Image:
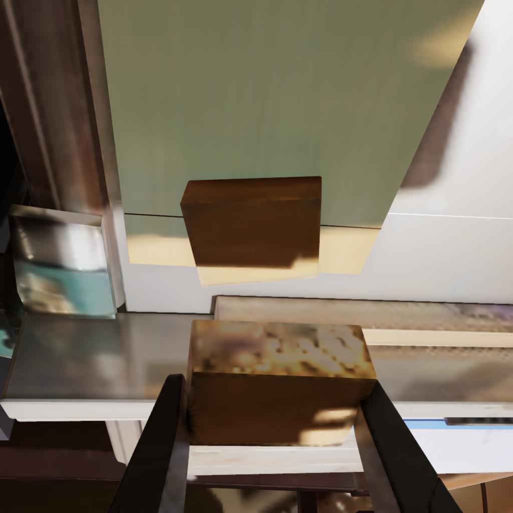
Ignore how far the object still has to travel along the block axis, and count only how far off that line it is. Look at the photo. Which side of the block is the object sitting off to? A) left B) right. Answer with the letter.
B
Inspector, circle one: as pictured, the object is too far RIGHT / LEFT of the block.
Right
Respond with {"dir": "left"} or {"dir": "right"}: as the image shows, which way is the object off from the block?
{"dir": "right"}
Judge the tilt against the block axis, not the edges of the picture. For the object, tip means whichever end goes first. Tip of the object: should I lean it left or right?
Left.
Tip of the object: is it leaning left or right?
Right.
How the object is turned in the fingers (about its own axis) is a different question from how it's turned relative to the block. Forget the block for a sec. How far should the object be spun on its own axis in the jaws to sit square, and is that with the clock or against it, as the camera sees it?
11 degrees against the clock
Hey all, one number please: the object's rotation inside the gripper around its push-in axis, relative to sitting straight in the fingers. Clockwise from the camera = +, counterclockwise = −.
11°
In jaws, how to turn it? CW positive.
-11°
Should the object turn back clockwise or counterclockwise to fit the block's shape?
counterclockwise
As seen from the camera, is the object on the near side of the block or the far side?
near
